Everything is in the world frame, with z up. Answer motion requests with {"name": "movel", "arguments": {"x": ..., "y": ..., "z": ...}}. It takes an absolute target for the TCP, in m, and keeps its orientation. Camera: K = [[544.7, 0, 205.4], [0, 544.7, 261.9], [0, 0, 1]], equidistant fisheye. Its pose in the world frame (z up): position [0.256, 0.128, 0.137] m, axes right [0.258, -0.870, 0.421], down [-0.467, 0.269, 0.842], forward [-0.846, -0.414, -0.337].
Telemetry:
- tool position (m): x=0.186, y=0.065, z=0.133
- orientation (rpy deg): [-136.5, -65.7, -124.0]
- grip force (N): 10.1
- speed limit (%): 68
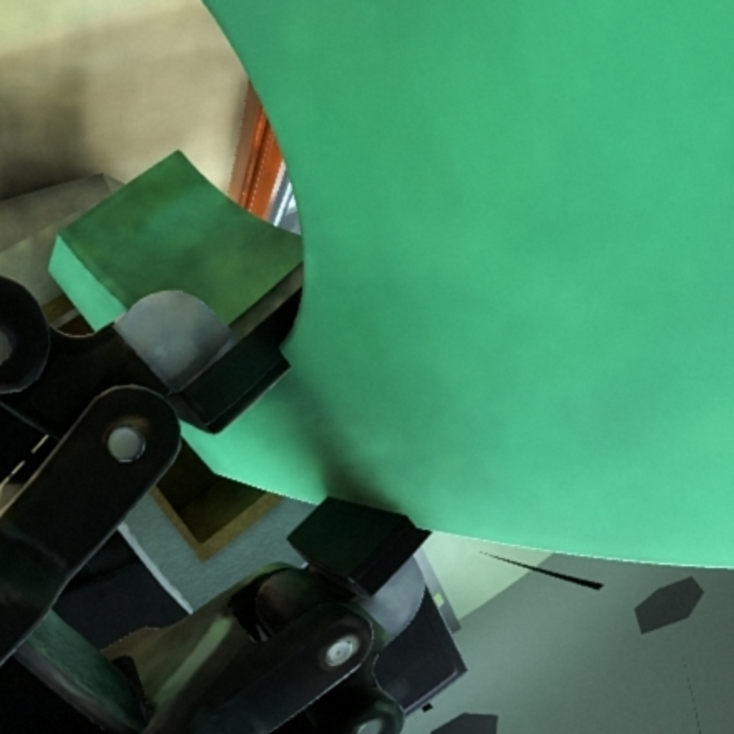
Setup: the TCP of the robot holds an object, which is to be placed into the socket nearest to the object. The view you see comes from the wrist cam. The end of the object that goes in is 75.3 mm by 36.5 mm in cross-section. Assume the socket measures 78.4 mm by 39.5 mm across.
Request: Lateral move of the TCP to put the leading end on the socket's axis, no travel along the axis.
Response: {"name": "movel", "arguments": {"x": 0.181, "y": 0.070, "z": 0.151}}
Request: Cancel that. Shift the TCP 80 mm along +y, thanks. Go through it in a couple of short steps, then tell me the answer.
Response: Now at x=0.186, y=0.065, z=0.133
Move by x=0.000, y=0.080, z=0.000
x: 0.186 + 0.000 = 0.186
y: 0.065 + 0.080 = 0.145
z: 0.133 + 0.000 = 0.133
Final answer: {"name": "movel", "arguments": {"x": 0.186, "y": 0.145, "z": 0.133}}
